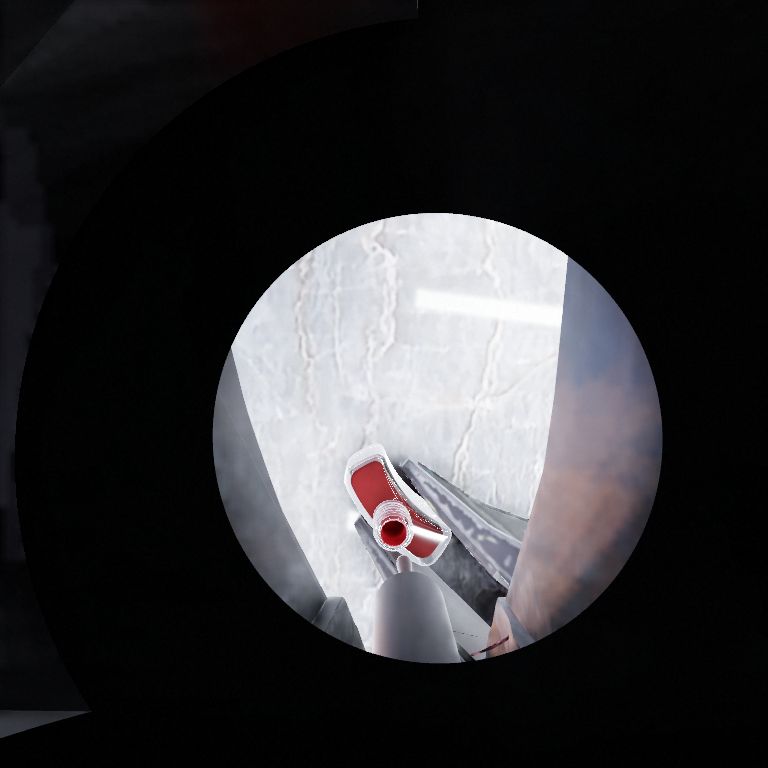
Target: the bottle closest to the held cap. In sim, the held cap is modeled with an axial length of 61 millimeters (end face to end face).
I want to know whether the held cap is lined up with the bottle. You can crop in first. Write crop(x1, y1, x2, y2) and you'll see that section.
crop(330, 480, 460, 610)
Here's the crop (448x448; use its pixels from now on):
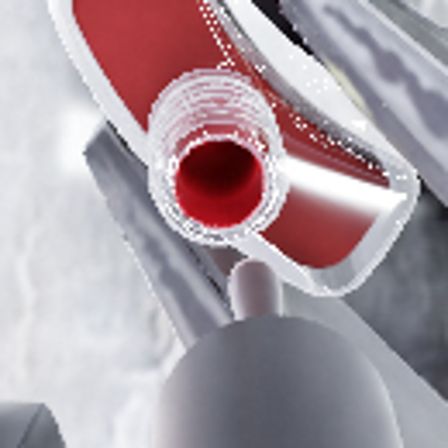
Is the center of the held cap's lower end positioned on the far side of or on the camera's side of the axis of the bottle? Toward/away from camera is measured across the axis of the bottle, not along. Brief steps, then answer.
Leading end at [254, 278], bottle at [219, 183]
Gap along the axis ≈ 12.6 mm
Pushed straight in, it lands at [248, 216]
Its miss has a component of 34.6 px away from the camera
Scale that way ≈ 11.67 px/mm
Offset = 34.6 / 11.67 = 3.0 mm
=> far side
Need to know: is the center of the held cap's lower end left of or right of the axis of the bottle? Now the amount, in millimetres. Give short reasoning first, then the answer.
Leading end at [254, 278], bottle at [219, 183]
Gap along the axis ≈ 12.6 mm
Pushed straight in, it lands at [248, 216]
Its miss has a component of 26.2 px right
Scale that way ≈ 11.89 px/mm
Offset = 26.2 / 11.89 = 2.2 mm
=> right, 2.2 mm
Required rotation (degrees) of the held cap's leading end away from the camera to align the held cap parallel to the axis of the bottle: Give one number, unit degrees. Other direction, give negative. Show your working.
If it were straight, the held cap would be seen about 23° from end-on
It's seen about 21° from end-on
Its tail end leans 23 - 21 = 2° towards the camera, so its leading end points away from the camera
=> -2
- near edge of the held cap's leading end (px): [252, 253]
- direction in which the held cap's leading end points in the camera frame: [0.00, -0.02, 1.00]
